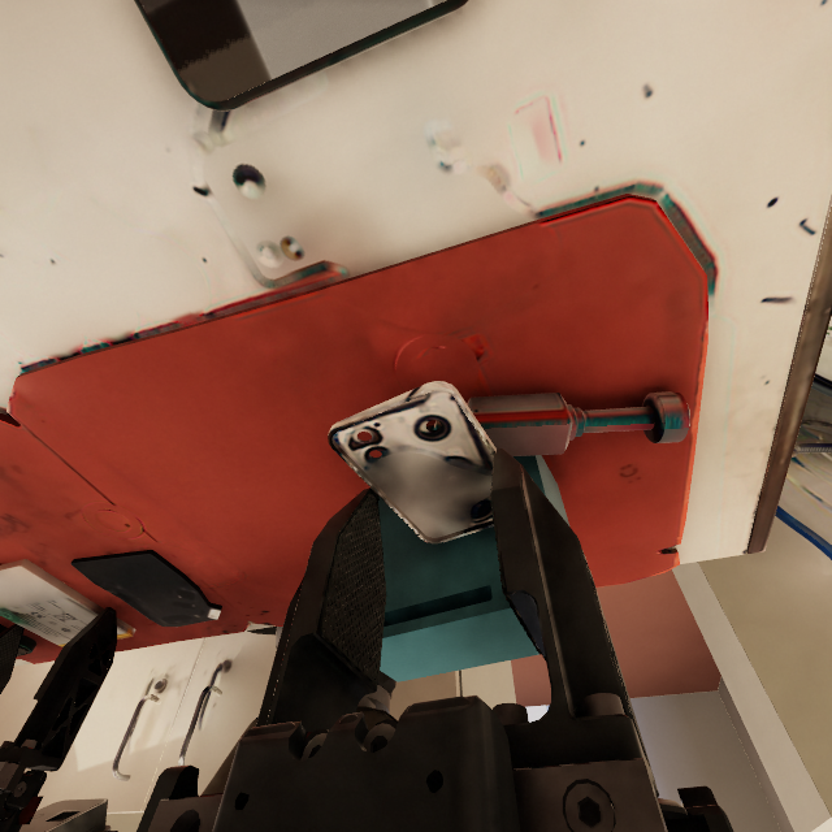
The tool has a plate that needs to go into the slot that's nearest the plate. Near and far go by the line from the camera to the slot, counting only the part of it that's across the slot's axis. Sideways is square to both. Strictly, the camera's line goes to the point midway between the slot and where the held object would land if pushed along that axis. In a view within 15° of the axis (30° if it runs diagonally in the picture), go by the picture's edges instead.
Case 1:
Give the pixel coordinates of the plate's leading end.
[480, 527]

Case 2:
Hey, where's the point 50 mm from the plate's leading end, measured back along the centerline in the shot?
[406, 435]

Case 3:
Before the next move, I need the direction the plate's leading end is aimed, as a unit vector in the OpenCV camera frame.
[0.49, 0.66, 0.57]

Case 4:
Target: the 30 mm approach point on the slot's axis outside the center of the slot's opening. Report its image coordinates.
[380, 561]

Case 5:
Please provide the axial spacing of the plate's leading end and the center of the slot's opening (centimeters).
0.17 cm

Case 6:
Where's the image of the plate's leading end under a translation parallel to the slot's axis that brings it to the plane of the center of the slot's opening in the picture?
[482, 530]

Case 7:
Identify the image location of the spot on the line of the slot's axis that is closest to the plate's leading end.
[429, 605]

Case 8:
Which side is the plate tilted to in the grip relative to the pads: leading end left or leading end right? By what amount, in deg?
Right, 6.3°

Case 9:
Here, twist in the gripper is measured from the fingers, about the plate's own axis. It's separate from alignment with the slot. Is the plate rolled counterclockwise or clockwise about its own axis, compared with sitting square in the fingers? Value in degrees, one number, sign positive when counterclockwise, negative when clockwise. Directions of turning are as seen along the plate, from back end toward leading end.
0.0

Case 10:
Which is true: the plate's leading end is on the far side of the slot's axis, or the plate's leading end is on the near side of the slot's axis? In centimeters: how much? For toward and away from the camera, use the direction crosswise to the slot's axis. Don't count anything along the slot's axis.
Far side, 0.71 cm

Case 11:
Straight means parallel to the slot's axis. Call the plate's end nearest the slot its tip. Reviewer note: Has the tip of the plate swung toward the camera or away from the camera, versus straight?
The tip has swung 1.5° away from the camera.

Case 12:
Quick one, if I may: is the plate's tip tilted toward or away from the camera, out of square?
Away

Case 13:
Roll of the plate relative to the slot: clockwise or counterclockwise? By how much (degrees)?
Counterclockwise, 1.0°
